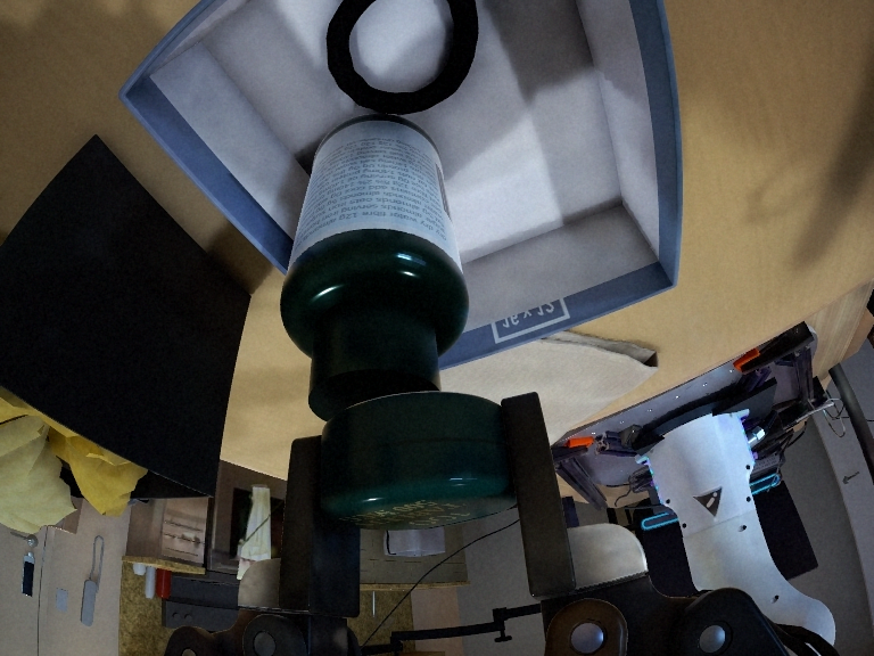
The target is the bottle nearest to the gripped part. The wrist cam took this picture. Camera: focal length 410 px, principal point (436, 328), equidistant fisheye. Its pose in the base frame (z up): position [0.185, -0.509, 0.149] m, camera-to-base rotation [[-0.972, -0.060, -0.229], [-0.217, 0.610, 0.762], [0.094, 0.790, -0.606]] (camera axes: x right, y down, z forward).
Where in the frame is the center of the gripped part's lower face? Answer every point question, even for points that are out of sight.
(416, 432)

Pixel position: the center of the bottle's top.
(375, 404)

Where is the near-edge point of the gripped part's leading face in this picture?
(419, 389)

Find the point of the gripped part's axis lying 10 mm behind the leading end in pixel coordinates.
(420, 478)

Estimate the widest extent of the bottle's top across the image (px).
135 px

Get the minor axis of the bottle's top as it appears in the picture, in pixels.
62 px

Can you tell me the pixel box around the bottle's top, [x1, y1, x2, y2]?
[307, 369, 442, 431]

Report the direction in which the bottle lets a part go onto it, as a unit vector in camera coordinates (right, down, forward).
[-0.09, -0.79, 0.61]

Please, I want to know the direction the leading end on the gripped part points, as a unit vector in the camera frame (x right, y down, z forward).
[-0.11, -0.81, 0.58]

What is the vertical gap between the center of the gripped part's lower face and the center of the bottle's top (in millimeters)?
9.2 mm

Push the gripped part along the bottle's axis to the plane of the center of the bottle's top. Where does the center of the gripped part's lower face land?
(413, 394)

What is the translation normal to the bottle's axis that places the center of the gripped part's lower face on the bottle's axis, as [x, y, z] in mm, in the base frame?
[7.9, 5.5, 0.0]

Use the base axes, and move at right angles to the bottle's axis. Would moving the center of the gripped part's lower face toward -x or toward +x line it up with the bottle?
+x

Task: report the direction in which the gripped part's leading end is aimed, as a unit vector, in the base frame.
[0.02, -0.02, -1.00]

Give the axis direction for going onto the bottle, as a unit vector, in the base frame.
[0.00, 0.00, -1.00]

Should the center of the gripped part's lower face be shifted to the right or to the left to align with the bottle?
Left

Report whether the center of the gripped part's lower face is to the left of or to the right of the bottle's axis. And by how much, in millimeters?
Right, 8.6 mm

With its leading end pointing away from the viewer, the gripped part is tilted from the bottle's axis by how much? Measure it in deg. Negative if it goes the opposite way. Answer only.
-2

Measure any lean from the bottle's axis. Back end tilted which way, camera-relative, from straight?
Away from the camera.

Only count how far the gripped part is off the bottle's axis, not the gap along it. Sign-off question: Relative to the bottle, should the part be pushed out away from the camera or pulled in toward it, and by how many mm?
Out away from the camera, 4.2 mm

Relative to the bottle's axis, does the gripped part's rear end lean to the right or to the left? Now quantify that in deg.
Right, 1°
